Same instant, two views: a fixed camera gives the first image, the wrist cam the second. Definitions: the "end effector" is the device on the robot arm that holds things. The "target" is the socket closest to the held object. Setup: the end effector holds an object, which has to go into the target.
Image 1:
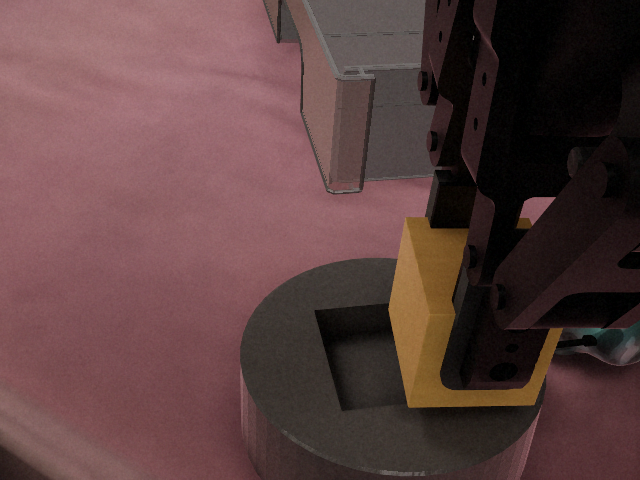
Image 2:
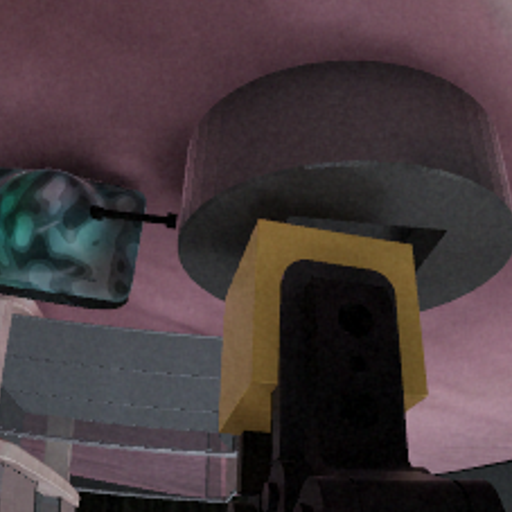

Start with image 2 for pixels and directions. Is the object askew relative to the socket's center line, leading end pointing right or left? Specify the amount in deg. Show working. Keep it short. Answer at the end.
Leading end at (312, 273)
10 mm back along its center line: (313, 313)
If it were straight, that would be at (313, 315)
The difference has a component of 0.4 px left
At about 4.73 px/mm, that's 0.4 / 4.73 = 0.1 mm
Its back end leans asin(0.1 / 10) = 1° that way, so its leading end points right
So: Right, 1°
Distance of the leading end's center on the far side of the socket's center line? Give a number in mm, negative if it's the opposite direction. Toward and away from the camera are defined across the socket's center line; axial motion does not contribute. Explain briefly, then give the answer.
Image 2: leading end at (312, 273), socket at (348, 262)
Image 1: leading end at (457, 355), socket at (392, 350)
Let g be the gap along the axis, d the offset away from image 2's camera, and s the offset to the right in image 2
s ≈ -8.6 mm
In image 2 it looks 1.9 mm out along the axis: 0.89 g + 0.45 d + 0.01 s = 1.9
In image 1 it looks 17.1 mm across the axis (right is positive): -0.56 d - 0.83 s = 17.1
Solving: g = 11.2 mm, d = -17.8 mm
So: -17.8
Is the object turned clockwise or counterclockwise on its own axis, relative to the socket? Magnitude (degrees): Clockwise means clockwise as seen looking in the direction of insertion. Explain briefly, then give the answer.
Across its leading end, its midline runs from (239, 261) to (380, 282)
Matched to the socket, that would run from (238, 265) to (383, 279)
So it's rolled about 6° clockwise
So: Clockwise, 6°
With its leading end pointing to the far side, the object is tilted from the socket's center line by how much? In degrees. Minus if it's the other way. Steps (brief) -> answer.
Leading end at (312, 273)
10 mm back along its center line: (313, 313)
If it were straight, that would be at (313, 315)
The difference has a component of 1.3 px to the near side
At about 1.77 px/mm, that's 1.3 / 1.77 = 0.7 mm
Its back end leans asin(0.7 / 10) = 4° that way, so its leading end points to the far side
So: 4
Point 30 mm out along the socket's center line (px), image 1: (403, 268)
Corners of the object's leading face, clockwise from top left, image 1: (387, 309), (501, 308), (534, 405), (408, 408)
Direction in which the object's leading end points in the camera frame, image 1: [-0.08, 0.75, 0.65]
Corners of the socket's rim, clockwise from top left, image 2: (288, 215), (448, 230), (395, 297), (263, 289)
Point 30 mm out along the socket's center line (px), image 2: (355, 376)
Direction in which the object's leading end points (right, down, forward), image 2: [-0.05, -0.77, 0.64]
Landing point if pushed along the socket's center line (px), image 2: (311, 228)
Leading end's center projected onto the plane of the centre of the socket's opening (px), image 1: (452, 384)
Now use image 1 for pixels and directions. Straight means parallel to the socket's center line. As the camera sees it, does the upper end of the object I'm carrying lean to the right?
Yes
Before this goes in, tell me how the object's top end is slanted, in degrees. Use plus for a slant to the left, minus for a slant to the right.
-3°
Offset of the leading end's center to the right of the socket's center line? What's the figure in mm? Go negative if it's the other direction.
17.6
